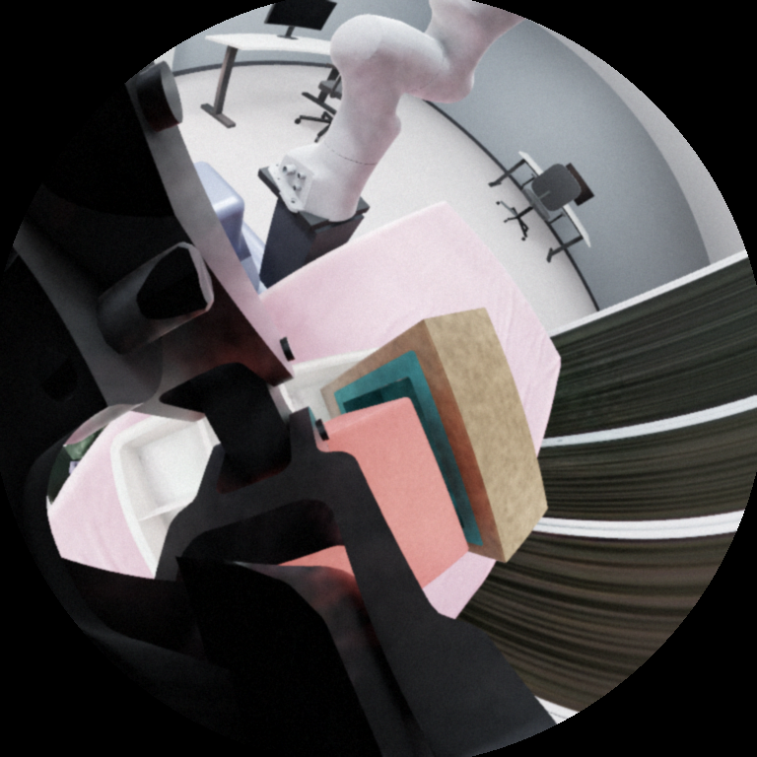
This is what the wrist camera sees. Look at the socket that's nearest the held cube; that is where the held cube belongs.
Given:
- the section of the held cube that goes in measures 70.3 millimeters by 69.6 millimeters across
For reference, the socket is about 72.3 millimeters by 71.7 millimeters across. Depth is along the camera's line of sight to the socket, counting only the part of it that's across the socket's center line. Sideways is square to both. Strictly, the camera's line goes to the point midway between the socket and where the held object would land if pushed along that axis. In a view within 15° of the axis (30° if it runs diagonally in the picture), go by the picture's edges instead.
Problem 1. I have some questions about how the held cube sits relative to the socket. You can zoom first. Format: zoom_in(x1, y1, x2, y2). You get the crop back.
zoom_in(280, 280, 600, 600)
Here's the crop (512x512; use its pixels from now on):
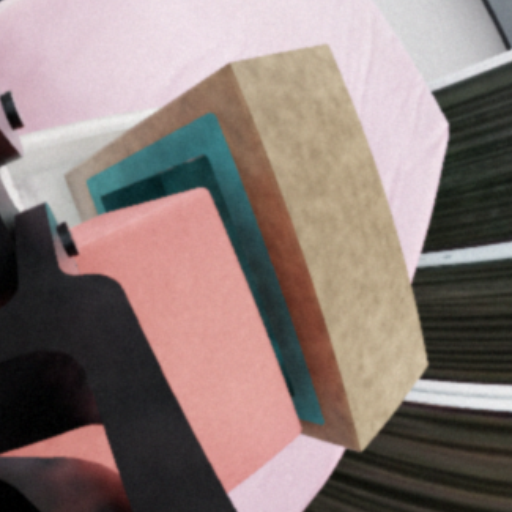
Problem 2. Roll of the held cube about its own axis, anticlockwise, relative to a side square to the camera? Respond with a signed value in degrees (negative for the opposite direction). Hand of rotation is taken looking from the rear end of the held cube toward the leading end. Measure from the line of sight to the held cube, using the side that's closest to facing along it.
-20
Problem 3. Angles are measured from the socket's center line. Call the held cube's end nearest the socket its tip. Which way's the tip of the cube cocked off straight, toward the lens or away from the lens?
Toward
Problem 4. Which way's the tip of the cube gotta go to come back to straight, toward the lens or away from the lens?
Away
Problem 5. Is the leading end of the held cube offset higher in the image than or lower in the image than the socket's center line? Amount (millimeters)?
lower, 7.9 mm
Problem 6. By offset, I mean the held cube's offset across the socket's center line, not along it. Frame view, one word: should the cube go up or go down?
up
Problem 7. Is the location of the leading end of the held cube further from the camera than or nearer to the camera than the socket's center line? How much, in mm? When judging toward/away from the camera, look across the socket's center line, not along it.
nearer, 7.8 mm
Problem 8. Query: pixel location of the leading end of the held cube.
(190, 308)
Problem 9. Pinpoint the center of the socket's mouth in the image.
(181, 284)
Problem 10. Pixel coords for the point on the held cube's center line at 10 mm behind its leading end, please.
(162, 324)
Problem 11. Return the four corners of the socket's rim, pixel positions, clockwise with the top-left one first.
(99, 196), (206, 152), (296, 398), (166, 358)
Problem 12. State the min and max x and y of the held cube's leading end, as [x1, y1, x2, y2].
[106, 183, 306, 430]
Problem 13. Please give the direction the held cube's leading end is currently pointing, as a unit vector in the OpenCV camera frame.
[0.82, -0.33, 0.47]
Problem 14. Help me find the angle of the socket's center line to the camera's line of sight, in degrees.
63°
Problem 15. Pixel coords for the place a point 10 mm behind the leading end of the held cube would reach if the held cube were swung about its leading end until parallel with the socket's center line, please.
(163, 324)
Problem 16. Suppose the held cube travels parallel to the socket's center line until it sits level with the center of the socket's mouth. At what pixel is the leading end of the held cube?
(204, 300)
